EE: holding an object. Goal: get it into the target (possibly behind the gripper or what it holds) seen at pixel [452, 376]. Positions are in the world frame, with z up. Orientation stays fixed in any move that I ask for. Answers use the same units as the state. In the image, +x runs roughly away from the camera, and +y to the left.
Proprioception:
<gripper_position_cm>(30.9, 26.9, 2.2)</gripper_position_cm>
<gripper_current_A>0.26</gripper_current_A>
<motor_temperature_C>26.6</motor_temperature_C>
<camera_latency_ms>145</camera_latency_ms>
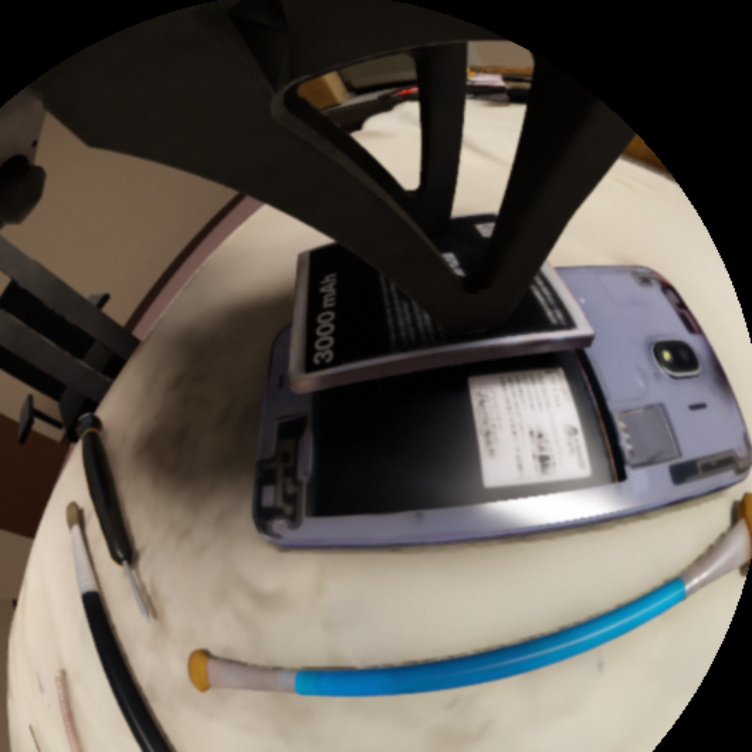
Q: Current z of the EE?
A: 2.2
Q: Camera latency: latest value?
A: 145 ms
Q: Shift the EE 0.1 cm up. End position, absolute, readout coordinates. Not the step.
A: (30.9, 26.9, 2.3)
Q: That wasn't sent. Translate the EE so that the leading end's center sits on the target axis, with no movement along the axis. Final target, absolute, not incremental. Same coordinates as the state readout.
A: (28.0, 26.7, 2.2)
